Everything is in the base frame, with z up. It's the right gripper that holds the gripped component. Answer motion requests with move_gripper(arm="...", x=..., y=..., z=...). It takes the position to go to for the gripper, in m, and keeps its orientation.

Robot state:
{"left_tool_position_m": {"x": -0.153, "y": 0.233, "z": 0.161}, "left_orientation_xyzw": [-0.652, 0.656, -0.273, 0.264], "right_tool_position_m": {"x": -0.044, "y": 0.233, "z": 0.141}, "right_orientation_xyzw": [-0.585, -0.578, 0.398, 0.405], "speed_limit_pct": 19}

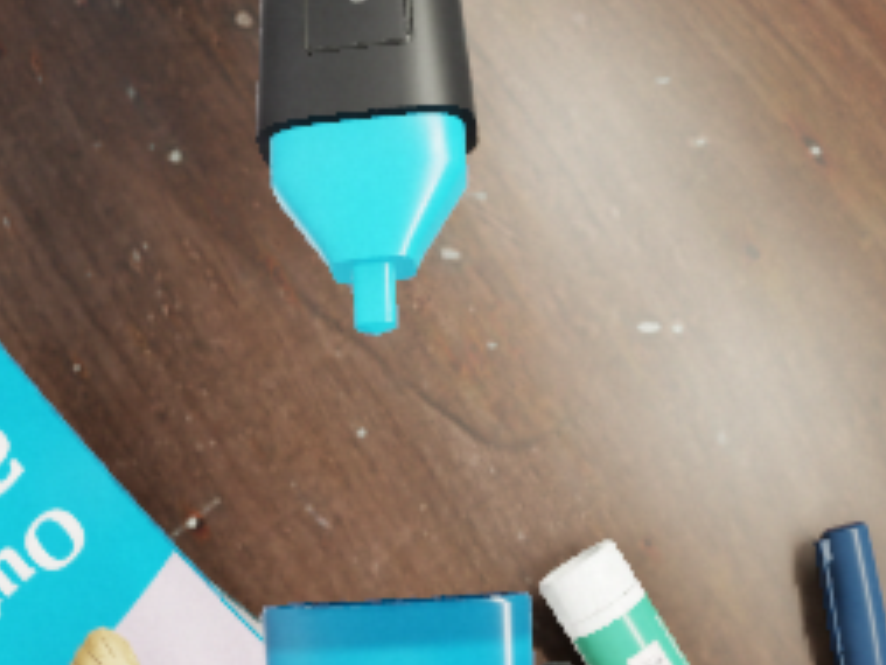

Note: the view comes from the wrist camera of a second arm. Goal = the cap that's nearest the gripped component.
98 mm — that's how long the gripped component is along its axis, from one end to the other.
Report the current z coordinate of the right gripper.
0.141 m
